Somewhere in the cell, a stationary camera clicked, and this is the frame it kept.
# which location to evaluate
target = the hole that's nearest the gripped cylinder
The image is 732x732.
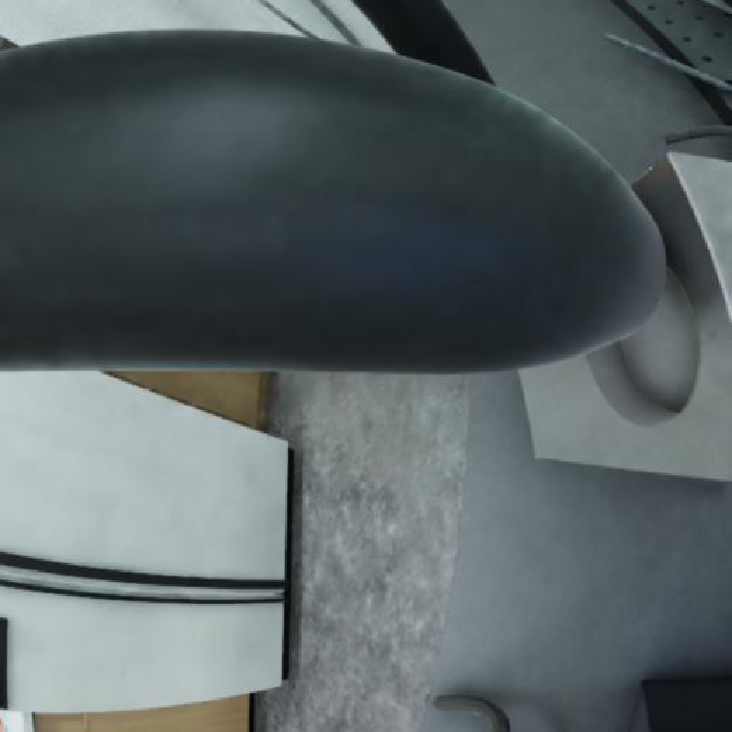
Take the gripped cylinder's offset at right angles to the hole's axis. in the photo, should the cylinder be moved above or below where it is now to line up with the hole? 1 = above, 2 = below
2

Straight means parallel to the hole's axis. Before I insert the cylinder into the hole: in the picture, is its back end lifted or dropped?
Lifted

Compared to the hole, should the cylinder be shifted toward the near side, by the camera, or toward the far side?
Toward the far side, 3.1 mm.

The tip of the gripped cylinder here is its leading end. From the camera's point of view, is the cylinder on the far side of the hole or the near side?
The near side

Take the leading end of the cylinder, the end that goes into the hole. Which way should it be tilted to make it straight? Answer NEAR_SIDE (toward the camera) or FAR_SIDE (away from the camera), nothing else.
NEAR_SIDE
